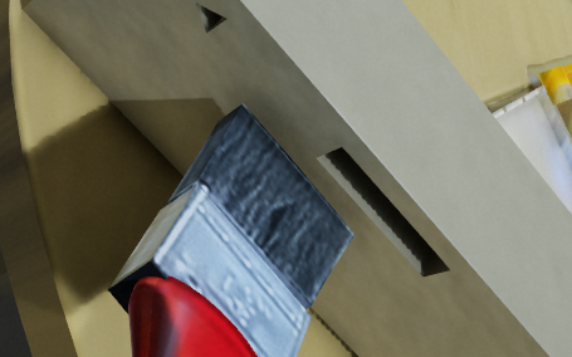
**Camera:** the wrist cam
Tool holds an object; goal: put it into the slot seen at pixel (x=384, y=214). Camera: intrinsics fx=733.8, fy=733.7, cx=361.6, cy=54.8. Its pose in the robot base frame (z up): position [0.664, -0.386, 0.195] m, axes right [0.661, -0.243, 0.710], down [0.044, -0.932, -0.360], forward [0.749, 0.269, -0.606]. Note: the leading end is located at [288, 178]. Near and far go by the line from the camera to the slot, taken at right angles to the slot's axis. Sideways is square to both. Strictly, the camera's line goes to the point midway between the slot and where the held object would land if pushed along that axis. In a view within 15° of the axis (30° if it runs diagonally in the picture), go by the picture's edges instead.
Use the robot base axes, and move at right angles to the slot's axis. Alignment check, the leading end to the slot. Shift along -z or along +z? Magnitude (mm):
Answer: +z, 11.2 mm
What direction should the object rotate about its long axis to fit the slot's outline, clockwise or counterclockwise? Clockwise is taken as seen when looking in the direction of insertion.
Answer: Clockwise
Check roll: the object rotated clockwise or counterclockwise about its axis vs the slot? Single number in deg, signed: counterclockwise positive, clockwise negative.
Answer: 2
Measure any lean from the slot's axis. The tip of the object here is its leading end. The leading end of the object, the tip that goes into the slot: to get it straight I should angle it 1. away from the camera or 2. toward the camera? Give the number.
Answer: 2
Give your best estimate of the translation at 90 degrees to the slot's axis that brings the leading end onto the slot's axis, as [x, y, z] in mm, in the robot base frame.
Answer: [16.5, -20.3, 11.2]
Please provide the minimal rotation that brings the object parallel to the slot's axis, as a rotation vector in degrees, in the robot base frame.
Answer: [14, -17, 7]
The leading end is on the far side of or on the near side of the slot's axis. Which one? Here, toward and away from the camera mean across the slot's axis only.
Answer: Near side
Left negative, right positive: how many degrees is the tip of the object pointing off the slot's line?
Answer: -5°
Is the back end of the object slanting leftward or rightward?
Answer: It slants rightward.
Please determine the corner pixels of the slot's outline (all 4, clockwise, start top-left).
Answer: [316, 158], [342, 146], [451, 270], [423, 277]
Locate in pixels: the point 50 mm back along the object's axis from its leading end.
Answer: [233, 284]
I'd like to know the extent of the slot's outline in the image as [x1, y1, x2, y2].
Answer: [316, 146, 451, 277]
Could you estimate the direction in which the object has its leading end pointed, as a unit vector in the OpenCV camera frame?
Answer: [0.13, -0.29, 0.95]
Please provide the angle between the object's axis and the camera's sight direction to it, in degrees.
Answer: 29°
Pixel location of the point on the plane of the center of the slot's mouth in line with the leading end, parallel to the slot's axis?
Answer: [299, 159]
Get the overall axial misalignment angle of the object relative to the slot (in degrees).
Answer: 23°
